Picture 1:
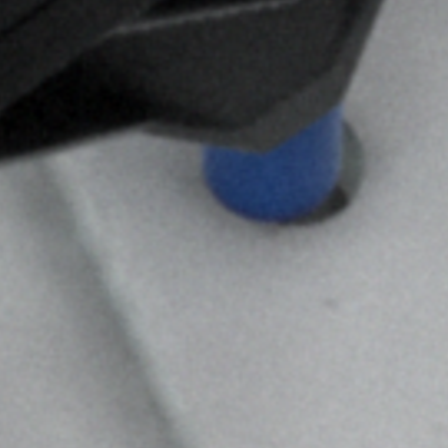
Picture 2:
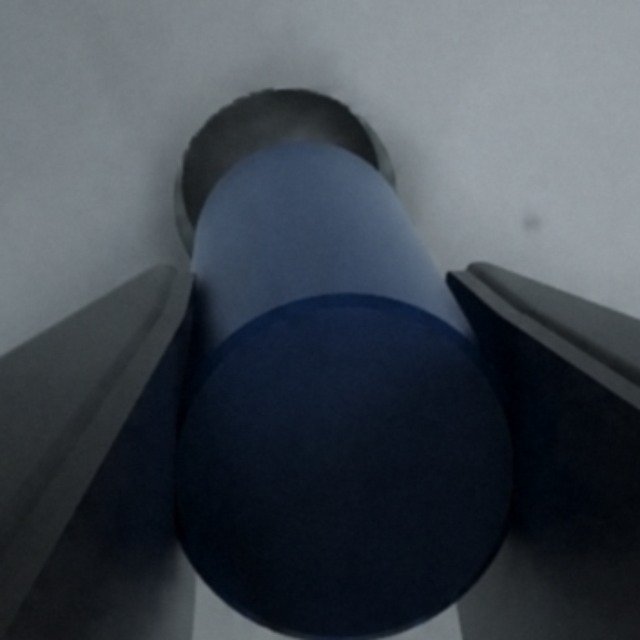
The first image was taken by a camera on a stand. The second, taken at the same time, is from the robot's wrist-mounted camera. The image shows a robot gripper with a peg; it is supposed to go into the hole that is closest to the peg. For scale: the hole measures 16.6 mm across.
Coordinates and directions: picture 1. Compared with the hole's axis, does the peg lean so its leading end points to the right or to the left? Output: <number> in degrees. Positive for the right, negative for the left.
3
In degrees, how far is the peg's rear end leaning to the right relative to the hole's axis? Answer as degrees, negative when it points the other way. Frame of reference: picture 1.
-3
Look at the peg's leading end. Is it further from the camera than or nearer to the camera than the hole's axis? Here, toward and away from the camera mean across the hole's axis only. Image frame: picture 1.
nearer
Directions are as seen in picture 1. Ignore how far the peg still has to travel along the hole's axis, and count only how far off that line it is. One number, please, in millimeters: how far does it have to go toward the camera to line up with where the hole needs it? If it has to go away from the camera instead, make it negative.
-2.5 mm
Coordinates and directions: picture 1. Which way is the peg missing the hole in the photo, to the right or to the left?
It's missing it to the left.
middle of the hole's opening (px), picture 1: [291, 161]
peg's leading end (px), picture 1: [270, 163]
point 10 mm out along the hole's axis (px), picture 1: [298, 116]
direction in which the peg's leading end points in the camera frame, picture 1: [0.02, 0.49, 0.87]
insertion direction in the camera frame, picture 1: [-0.05, 0.50, 0.86]
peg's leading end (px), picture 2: [302, 246]
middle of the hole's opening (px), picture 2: [285, 199]
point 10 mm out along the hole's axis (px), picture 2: [290, 214]
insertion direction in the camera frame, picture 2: [-0.08, -0.03, 1.00]
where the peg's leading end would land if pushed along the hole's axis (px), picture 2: [300, 241]
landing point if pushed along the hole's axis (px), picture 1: [269, 176]
